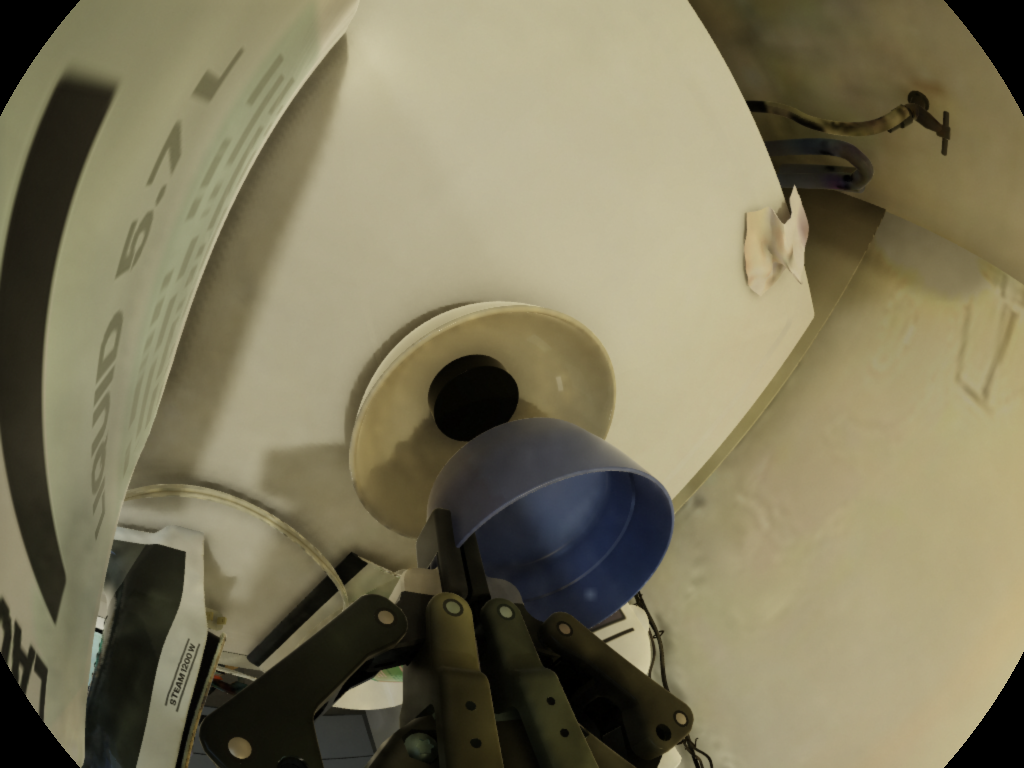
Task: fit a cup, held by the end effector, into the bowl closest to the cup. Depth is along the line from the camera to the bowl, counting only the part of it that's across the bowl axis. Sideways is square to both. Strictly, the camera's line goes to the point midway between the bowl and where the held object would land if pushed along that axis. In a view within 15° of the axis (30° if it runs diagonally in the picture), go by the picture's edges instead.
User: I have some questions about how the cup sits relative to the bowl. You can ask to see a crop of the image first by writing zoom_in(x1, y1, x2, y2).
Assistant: zoom_in(240, 200, 670, 630)
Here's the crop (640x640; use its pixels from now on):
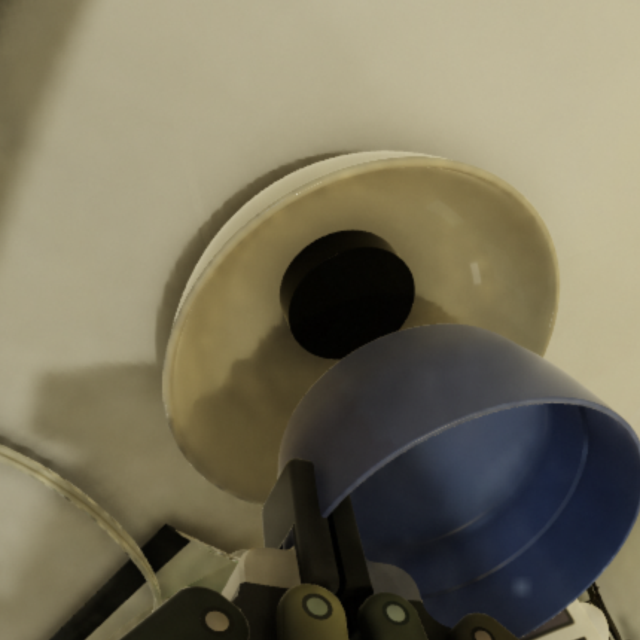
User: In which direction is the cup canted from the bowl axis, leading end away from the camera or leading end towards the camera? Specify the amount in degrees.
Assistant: 12° away
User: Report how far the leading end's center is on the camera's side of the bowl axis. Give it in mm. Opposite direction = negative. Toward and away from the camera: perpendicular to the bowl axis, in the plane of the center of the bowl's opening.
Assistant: -23.8
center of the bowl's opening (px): (382, 369)
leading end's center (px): (420, 448)
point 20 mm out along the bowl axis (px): (407, 410)
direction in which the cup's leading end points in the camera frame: [-0.33, -0.35, 0.88]
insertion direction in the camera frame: [-0.40, -0.51, 0.76]
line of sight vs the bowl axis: 47°
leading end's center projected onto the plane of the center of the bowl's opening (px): (399, 413)
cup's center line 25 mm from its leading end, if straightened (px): (454, 505)
